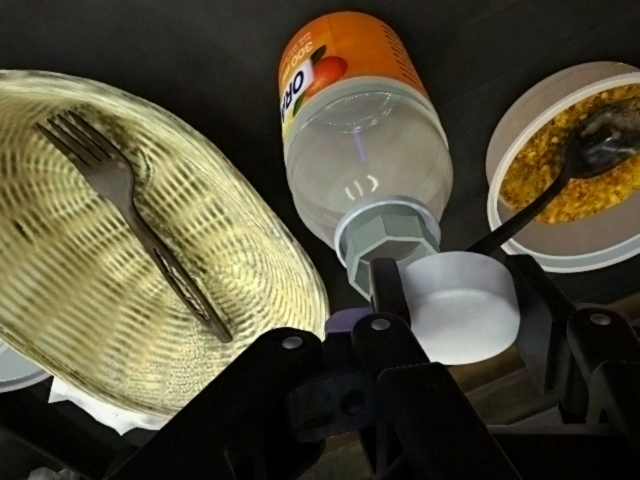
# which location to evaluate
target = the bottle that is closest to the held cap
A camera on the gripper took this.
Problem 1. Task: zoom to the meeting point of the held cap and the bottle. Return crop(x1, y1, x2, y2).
crop(300, 120, 610, 430)
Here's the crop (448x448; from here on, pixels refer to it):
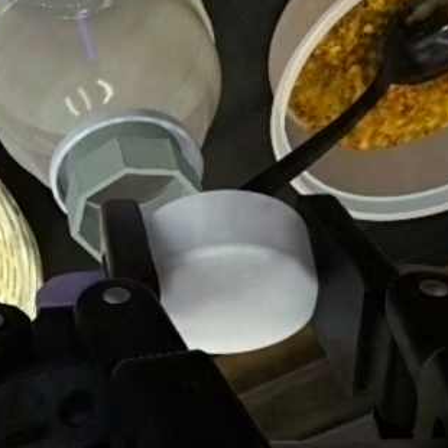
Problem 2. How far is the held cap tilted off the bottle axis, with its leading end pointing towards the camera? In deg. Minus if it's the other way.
3
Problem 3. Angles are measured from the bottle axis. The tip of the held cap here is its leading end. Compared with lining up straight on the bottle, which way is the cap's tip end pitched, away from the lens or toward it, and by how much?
Toward the lens, 3°
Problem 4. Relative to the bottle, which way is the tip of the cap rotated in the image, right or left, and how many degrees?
Right, 11 degrees
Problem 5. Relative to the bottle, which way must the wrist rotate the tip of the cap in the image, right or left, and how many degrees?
Left, 11 degrees
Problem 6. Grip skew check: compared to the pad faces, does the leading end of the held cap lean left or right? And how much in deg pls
3° right
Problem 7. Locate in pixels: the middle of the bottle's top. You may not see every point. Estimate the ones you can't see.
(139, 219)
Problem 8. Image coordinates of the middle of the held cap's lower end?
(218, 248)
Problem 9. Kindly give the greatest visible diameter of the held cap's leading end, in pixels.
179
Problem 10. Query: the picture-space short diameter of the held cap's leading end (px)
109
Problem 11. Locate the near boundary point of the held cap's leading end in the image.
(201, 191)
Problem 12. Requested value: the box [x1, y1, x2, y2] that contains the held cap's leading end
[130, 188, 309, 299]
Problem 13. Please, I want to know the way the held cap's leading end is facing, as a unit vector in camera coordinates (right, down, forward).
[0.06, -0.72, 0.69]
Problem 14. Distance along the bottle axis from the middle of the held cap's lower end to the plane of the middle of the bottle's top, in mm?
12.8 mm
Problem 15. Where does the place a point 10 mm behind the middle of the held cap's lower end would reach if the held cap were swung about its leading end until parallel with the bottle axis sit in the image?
(233, 285)
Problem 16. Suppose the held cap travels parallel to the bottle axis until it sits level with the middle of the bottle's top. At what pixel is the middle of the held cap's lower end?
(202, 204)
